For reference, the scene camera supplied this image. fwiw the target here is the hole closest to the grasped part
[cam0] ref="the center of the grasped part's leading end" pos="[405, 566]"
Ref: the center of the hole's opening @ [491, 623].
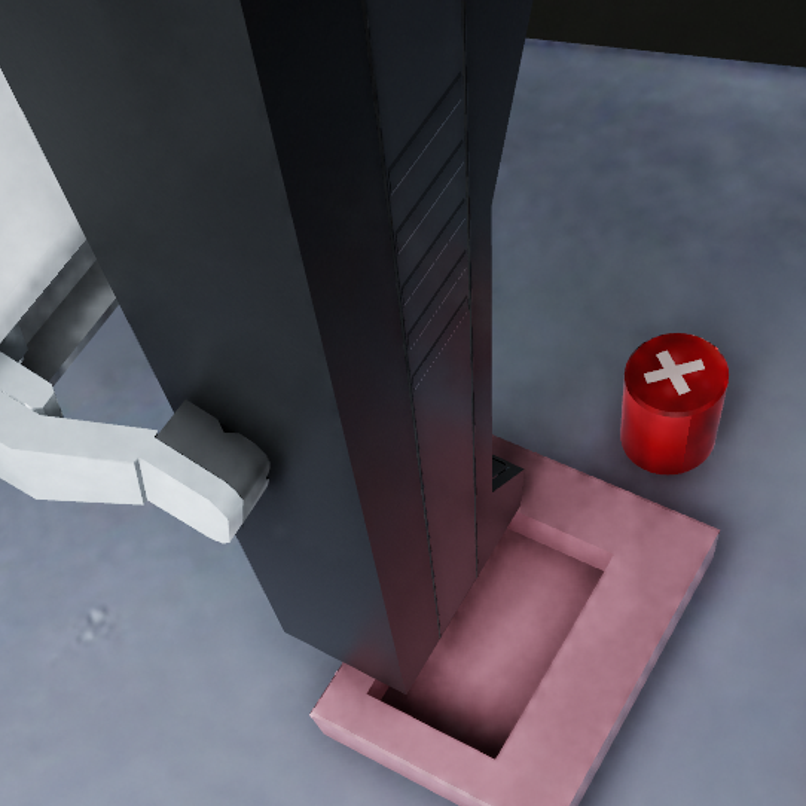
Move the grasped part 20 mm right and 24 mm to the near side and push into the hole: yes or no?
No. Tilt the grasped part's upper end 4° left and 3° to the far side, pivoting on its lower end. Then make that move, and push it straight in.
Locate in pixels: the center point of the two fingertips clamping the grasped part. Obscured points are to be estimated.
[342, 379]
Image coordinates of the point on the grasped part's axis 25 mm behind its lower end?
[397, 523]
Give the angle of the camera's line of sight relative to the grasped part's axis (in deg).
28
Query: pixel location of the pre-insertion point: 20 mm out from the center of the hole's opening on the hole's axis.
[485, 590]
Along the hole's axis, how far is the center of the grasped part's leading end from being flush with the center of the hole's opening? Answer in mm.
3 mm
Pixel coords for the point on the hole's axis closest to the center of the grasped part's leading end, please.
[490, 617]
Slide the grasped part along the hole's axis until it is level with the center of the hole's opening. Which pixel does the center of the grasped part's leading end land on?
[407, 572]
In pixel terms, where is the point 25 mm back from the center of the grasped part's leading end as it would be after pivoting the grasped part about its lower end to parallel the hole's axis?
[389, 521]
